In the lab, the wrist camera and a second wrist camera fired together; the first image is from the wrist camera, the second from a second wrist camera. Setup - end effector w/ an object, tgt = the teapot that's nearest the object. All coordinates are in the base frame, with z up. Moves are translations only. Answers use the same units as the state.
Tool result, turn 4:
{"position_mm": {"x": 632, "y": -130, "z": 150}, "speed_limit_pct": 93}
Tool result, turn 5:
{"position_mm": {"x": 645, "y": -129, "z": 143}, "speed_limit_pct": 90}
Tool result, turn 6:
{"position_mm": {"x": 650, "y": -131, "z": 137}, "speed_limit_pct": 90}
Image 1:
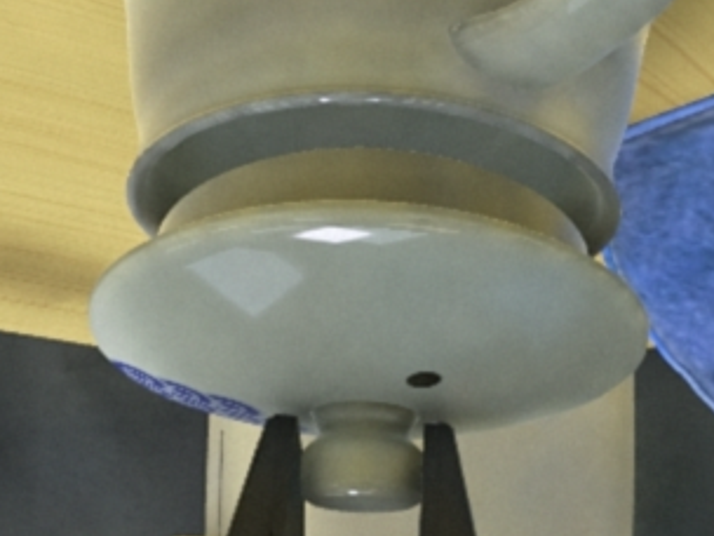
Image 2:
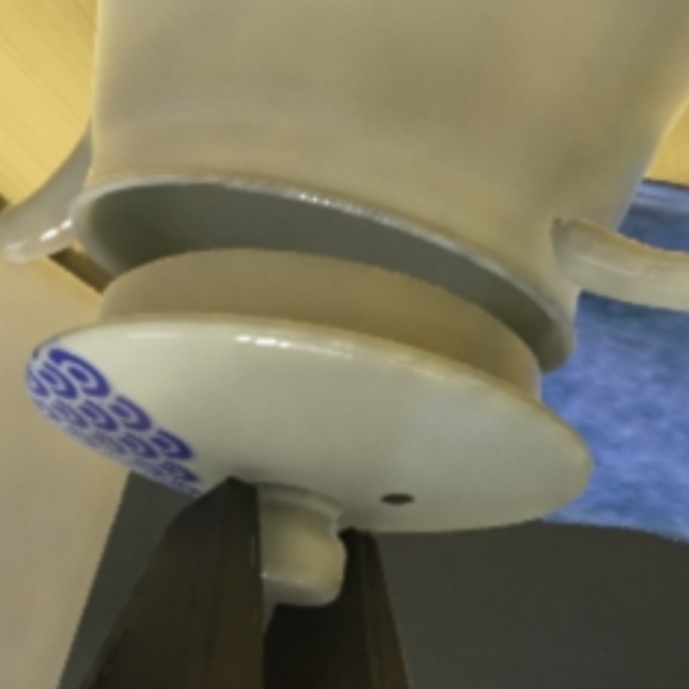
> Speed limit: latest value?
90%
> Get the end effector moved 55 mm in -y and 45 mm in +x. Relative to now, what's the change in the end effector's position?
{"x": 45, "y": -55, "z": 0}
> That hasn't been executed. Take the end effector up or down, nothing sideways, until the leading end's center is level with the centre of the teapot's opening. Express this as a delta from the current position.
{"x": 0, "y": 0, "z": -7}
